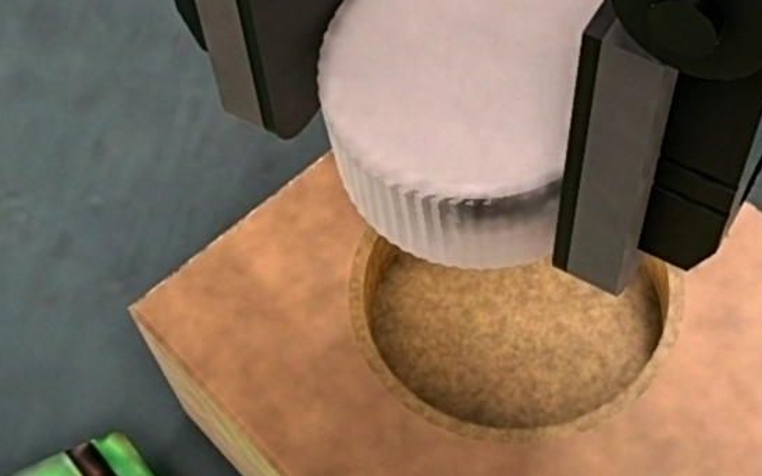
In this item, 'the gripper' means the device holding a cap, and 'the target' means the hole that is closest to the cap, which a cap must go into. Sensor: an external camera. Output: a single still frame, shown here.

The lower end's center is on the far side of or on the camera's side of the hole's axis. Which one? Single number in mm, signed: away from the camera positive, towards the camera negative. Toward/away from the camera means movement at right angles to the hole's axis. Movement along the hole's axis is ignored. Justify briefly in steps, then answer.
Lower end at (484,140), hole at (514,286)
Gap along the axis ≈ 26.7 mm
Pushed straight in, it lands at (490,260)
Its miss has a component of 26.7 px away from the camera
Scale that way ≈ 7.12 px/mm
Offset = 26.7 / 7.12 = 3.8 mm
Answer: 3.8
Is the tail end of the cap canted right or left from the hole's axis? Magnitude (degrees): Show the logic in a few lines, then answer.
Lower end at (484,140)
10 mm back along its center line: (480,90)
If it were straight, that would be at (481,85)
The difference has a component of 1.3 px left
At about 9.91 px/mm, that's 1.3 / 9.91 = 0.1 mm
Its tail end leans asin(0.1 / 10) = 1° that way, so its lower end points right
Answer: Left, 1°
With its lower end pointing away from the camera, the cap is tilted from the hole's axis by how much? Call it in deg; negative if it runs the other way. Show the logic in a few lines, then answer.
If it were straight, the cap would be seen about 34° from end-on
It's seen about 30° from end-on
Its tail end leans 34 - 30 = 4° towards the camera, so its lower end points away from the camera
Answer: 4
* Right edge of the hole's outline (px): (669,281)
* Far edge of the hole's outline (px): (509,158)
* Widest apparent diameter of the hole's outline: 306 px
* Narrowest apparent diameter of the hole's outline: 269 px
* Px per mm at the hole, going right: 8.2
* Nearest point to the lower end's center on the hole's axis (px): (512,168)
